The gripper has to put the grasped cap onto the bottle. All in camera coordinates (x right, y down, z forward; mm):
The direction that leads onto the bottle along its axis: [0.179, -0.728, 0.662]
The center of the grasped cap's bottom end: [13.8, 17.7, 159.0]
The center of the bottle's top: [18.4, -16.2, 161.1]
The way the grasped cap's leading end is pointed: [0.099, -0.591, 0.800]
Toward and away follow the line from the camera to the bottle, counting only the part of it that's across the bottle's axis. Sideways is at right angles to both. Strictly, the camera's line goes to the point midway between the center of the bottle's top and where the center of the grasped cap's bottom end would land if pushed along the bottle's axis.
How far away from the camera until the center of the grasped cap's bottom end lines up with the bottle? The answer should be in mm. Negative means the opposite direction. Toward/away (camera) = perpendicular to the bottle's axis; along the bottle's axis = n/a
-21.3

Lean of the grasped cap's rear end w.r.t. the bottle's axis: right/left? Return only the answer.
Right

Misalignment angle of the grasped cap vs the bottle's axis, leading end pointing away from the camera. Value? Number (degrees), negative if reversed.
+11
